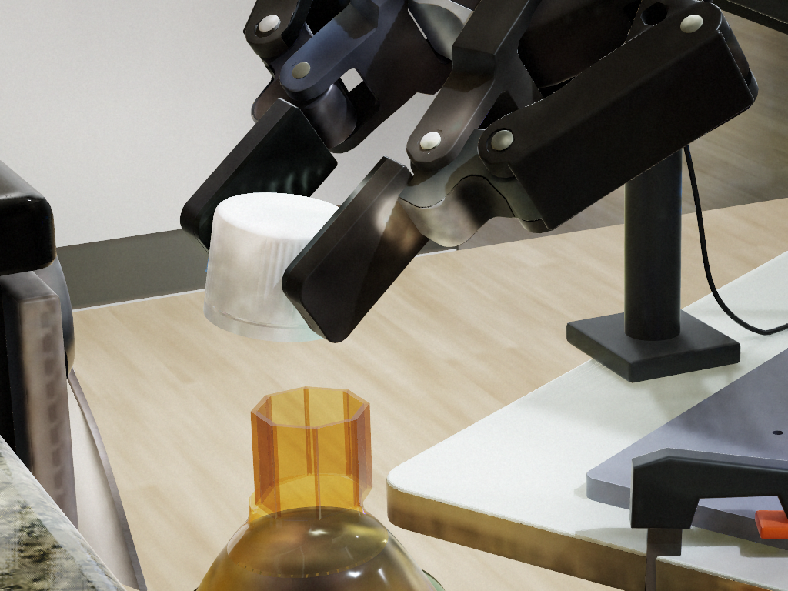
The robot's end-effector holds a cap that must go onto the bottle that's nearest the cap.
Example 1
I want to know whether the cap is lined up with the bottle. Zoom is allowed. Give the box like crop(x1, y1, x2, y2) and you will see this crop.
crop(150, 180, 470, 500)
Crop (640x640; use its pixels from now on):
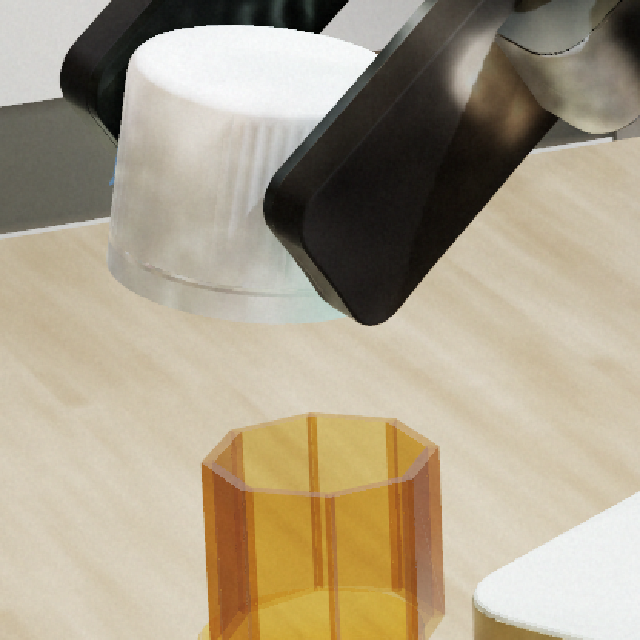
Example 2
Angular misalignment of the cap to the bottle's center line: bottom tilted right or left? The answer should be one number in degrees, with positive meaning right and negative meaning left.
-8
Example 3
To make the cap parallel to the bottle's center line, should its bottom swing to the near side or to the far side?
near side
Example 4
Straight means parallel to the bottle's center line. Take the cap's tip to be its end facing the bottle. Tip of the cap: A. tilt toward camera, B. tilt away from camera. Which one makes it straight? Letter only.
A
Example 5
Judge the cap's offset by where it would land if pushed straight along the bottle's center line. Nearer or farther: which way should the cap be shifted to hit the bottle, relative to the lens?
Nearer
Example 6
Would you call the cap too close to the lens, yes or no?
No
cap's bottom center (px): (247, 272)
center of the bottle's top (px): (320, 454)
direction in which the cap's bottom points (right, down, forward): [-0.11, 0.93, 0.34]
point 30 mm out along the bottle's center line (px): (309, 201)
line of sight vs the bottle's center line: 69 deg
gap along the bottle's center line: 21 mm
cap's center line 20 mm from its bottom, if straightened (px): (239, 101)
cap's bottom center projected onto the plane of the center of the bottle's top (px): (256, 451)
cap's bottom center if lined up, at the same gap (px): (312, 275)
